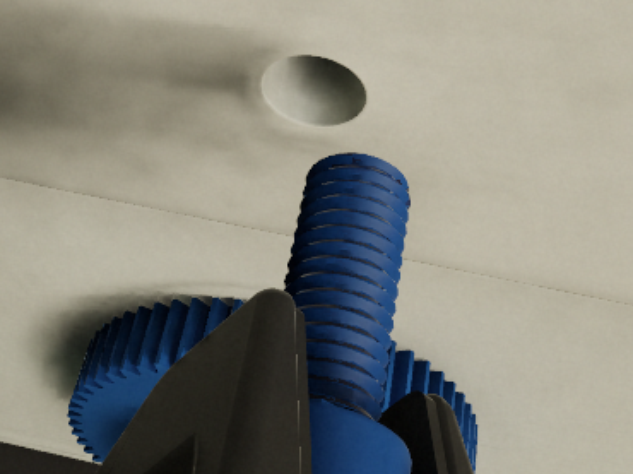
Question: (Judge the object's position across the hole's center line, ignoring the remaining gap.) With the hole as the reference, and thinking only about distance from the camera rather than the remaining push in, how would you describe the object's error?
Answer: Closer to the camera than the target
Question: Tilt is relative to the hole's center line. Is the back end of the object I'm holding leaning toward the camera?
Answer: No.
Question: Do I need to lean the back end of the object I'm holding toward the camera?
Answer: Yes.
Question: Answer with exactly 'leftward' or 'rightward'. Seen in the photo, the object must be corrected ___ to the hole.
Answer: leftward
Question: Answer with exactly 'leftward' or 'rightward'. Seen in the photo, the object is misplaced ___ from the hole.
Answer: rightward
